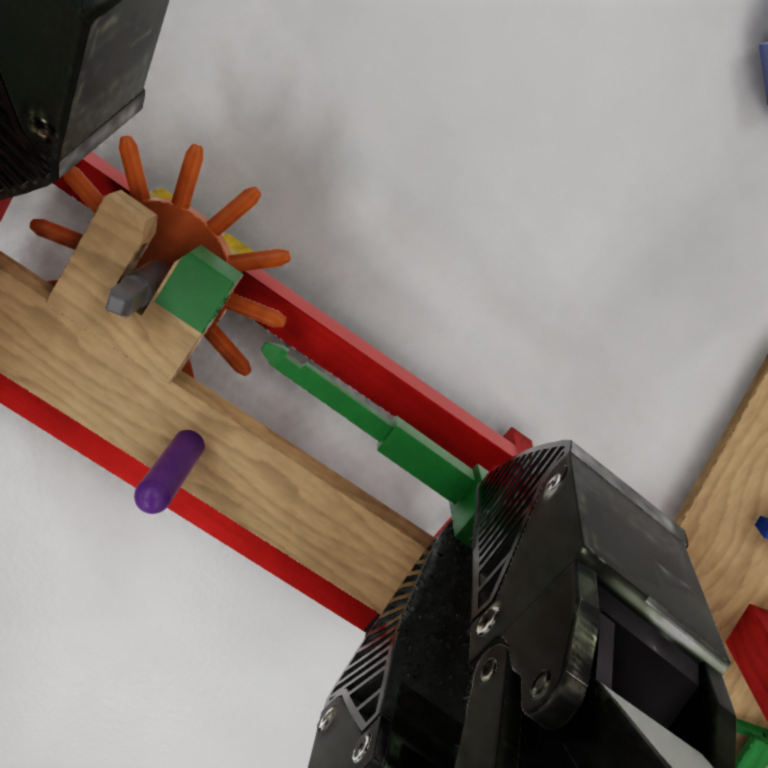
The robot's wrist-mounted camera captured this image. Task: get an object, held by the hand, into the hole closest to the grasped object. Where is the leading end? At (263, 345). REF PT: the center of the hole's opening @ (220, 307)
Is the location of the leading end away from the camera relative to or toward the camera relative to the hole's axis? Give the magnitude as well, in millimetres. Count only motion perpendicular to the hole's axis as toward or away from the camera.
Can't tell exactly from this view: somewhere between 15.0 mm toward and 3.0 mm away. A closer look or another angle would help.
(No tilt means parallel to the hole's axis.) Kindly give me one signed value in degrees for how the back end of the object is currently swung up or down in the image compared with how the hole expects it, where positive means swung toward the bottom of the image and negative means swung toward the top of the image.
+2°
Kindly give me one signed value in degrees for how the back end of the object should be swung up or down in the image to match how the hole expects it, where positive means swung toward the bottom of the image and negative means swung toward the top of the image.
-2°
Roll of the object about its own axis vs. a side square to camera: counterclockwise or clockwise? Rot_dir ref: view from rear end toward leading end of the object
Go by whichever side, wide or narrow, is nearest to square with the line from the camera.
Counterclockwise
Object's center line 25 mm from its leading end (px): (349, 406)
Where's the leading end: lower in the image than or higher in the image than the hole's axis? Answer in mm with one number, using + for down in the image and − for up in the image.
+1.9
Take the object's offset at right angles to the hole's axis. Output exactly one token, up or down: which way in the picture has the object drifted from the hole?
down
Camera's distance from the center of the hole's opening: 19.5 cm
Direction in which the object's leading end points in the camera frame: [-0.80, -0.58, -0.15]
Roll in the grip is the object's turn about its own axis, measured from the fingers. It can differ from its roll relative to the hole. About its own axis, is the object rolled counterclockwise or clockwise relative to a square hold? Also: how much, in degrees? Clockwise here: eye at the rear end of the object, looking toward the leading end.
Clockwise, 7°
